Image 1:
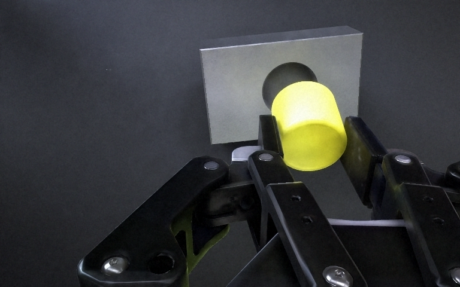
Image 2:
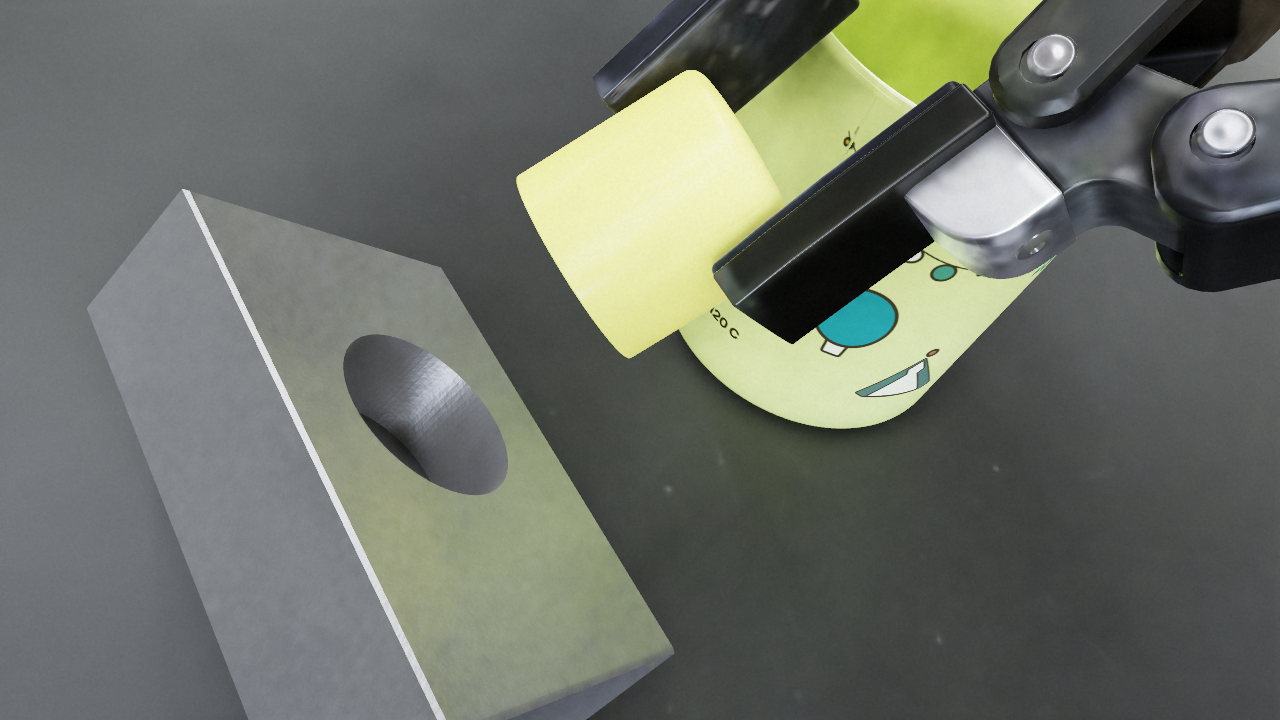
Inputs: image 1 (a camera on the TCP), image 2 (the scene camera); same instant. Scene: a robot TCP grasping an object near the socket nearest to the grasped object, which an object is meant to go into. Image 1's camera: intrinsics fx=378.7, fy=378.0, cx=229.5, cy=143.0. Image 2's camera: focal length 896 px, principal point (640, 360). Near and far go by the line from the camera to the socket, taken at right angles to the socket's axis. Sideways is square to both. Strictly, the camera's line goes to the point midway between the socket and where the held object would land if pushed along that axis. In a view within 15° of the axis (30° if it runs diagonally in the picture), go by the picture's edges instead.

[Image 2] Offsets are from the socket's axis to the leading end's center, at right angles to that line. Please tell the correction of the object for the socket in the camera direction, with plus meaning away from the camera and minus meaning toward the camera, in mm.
+1.7 mm
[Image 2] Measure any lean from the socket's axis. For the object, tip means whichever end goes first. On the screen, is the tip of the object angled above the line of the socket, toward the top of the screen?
Yes
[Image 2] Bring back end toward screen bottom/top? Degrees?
Toward screen top, 12°
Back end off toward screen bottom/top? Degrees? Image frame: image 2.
Toward screen bottom, 12°
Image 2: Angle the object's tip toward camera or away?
away
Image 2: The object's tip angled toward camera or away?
toward
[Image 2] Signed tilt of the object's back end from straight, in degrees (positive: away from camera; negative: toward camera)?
+9°
